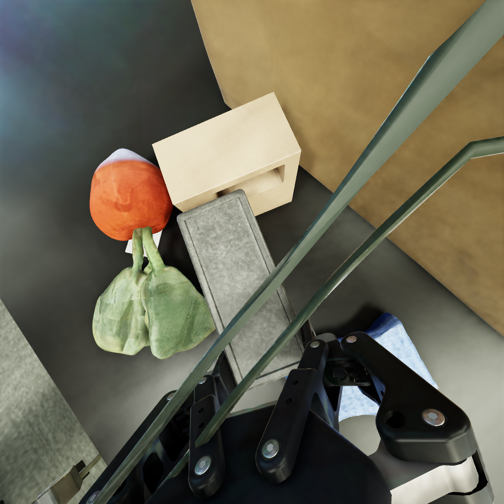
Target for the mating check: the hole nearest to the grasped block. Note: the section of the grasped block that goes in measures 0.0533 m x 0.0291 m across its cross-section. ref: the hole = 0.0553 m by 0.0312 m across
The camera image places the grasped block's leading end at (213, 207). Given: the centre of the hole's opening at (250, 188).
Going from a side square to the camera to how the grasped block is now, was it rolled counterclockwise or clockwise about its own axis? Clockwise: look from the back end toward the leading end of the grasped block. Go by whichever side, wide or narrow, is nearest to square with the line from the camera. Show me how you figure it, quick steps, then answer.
Across its leading end, its midline runs from (183, 220) to (244, 194)
Square to the camera, that would run from (181, 218) to (244, 195)
So it's rolled about 7° counterclockwise
=> Counterclockwise

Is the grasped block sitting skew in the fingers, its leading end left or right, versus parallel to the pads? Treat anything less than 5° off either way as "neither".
neither

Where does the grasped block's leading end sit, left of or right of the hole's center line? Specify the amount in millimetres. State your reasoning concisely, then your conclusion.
Leading end at (213, 207), hole at (250, 188)
Gap along the axis ≈ 1.6 mm
Pushed straight in, it lands at (212, 205)
Its miss has a component of 41.5 px left
Scale that way ≈ 1.3 px/mm
Offset = 41.5 / 1.3 = 31.9 mm
=> 31.9 mm left

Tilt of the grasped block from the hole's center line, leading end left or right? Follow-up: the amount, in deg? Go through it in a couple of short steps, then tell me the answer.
Leading end at (213, 207)
50 mm back along its center line: (236, 266)
If it were straight, that would be at (235, 266)
The difference has a component of 0.6 px right
At about 1.34 px/mm, that's 0.6 / 1.34 = 0.4 mm
Its back end leans asin(0.4 / 50) = 0° that way
=> 0°

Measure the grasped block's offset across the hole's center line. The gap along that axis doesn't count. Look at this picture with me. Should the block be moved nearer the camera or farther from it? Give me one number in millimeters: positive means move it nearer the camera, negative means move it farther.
+3.3 mm

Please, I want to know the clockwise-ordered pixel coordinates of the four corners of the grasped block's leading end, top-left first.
(175, 215), (241, 187), (246, 200), (189, 224)

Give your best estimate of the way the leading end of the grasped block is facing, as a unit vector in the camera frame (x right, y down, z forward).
[-0.37, -0.92, 0.14]

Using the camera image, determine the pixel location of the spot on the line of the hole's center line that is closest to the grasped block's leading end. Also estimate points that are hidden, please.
(251, 190)

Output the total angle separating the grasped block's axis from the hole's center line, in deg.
2
